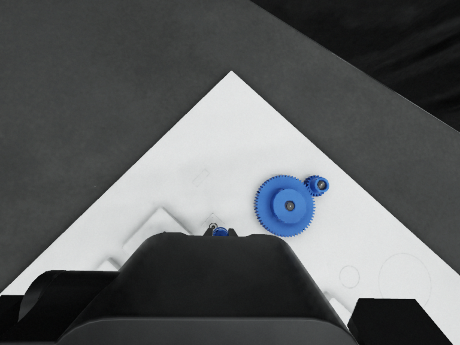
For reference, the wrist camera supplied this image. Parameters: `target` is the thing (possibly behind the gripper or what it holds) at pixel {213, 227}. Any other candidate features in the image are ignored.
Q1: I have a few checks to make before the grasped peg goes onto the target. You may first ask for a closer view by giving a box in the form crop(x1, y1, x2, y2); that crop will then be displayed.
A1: crop(170, 170, 270, 270)
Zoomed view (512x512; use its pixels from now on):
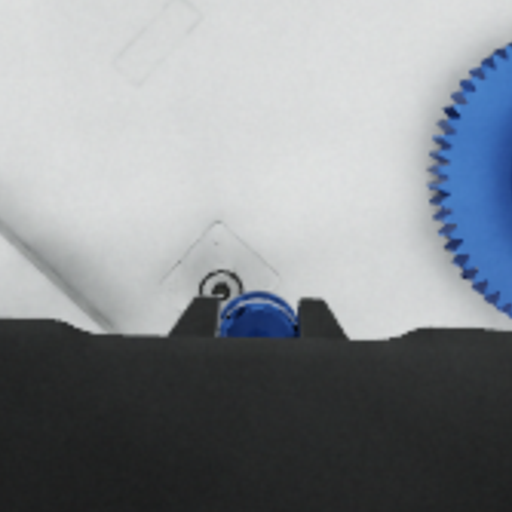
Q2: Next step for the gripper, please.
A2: Tilt the grasped peg's rear end 3° right, pivoting on its leading end. Shift the grasped peg 6 mm left and 5 mm up in the image. Then push it straight on.
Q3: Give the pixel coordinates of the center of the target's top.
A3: (221, 293)
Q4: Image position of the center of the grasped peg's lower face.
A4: (258, 333)
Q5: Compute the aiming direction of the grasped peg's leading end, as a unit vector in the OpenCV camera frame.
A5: [-0.04, 0.17, 0.99]
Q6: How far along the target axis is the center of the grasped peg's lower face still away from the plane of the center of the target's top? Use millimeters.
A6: Hard to tell when looking along the axis: about 3 to 24 mm. A look from the side would settle it.
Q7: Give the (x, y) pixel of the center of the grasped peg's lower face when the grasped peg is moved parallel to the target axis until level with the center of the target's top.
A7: (253, 319)
